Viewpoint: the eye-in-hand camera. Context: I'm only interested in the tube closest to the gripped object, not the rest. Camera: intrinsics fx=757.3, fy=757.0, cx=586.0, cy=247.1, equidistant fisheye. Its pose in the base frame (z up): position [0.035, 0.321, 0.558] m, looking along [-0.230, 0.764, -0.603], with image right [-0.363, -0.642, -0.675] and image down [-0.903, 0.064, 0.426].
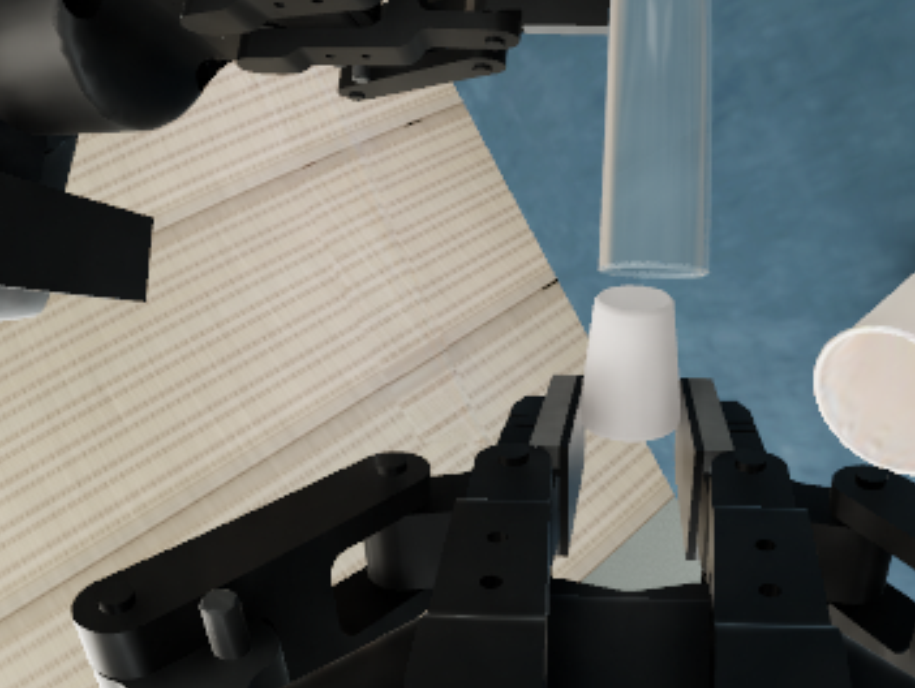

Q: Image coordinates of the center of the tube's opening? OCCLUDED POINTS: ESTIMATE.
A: (653, 273)
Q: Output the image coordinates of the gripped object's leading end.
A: (634, 297)
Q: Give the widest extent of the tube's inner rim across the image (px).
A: 98
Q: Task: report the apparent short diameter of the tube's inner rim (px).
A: 9
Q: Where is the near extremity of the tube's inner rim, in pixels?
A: (654, 269)
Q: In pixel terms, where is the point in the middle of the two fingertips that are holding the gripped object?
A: (630, 432)
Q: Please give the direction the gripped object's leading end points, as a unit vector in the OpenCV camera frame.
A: [0.01, -0.96, -0.28]
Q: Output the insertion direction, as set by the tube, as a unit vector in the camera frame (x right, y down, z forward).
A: [0.05, -0.99, 0.12]
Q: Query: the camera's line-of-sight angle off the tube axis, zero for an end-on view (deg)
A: 84.8
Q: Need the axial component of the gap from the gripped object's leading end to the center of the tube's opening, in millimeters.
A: 4.6
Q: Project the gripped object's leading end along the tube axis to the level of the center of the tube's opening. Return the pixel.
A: (635, 273)
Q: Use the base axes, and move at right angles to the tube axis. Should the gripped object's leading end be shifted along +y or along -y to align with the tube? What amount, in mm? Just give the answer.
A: 3.5 mm -y
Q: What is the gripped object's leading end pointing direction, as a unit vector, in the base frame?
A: [0.93, -0.29, -0.25]
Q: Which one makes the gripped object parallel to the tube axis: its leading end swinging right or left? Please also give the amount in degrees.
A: 0.0°
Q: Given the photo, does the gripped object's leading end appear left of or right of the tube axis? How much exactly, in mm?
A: 3.5 mm left
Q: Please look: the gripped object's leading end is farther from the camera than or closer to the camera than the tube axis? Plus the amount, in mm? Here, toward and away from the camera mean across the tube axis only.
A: Hard to tell from this view: probably between 16.0 mm closer and 7.0 mm farther. A closer look or another angle would help.
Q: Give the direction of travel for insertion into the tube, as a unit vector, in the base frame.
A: [0.85, 0.00, -0.53]
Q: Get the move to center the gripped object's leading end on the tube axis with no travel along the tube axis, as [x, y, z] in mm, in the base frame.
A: [-0.8, -3.5, -1.3]
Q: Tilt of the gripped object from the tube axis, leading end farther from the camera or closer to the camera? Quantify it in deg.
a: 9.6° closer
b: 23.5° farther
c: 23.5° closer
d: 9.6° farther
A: c
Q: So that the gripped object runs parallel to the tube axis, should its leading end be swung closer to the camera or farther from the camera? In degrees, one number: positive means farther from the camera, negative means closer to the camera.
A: 23.5
